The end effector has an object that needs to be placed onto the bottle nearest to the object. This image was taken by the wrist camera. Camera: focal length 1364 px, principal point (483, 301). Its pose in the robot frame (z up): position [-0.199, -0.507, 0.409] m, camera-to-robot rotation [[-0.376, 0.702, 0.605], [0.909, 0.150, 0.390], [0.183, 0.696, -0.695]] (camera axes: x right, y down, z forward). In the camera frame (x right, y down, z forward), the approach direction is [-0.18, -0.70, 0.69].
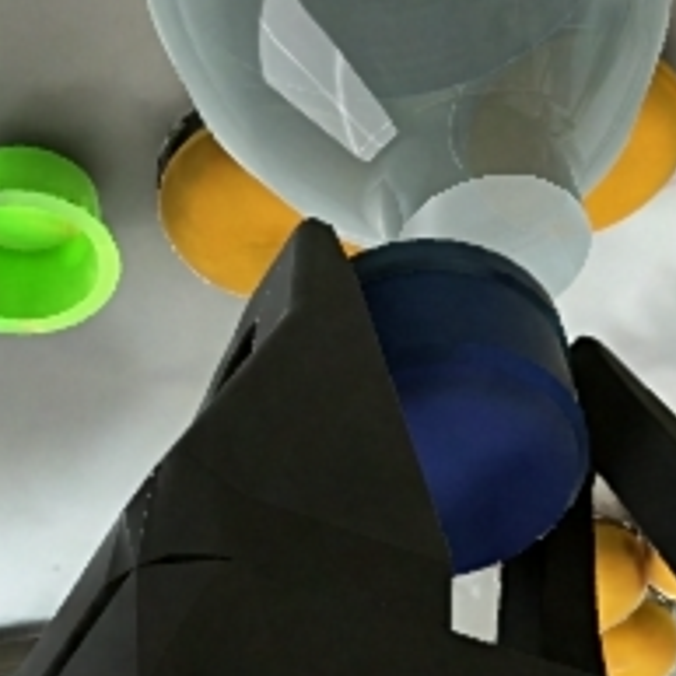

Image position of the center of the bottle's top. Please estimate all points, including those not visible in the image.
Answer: (492, 253)

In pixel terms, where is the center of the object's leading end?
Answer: (419, 365)

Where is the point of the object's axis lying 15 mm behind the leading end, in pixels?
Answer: (433, 447)

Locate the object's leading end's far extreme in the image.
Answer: (448, 473)

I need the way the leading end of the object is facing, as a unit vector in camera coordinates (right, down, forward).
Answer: [-0.14, -0.56, 0.82]

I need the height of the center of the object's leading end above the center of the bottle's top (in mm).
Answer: 16.6

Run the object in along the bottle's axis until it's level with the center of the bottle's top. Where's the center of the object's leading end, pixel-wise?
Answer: (399, 270)

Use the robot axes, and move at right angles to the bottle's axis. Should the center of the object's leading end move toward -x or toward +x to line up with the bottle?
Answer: -x

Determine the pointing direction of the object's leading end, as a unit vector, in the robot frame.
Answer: [0.15, 0.10, -0.98]

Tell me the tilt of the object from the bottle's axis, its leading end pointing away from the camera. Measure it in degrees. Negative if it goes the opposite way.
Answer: 10.7

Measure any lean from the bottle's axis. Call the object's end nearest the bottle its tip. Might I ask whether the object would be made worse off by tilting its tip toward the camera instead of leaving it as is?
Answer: No

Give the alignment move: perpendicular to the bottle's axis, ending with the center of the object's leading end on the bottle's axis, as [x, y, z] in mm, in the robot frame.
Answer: [-5.4, 10.7, 0.0]

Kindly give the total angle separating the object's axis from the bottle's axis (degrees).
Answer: 10.7

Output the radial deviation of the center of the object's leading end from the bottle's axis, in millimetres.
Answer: 12.0
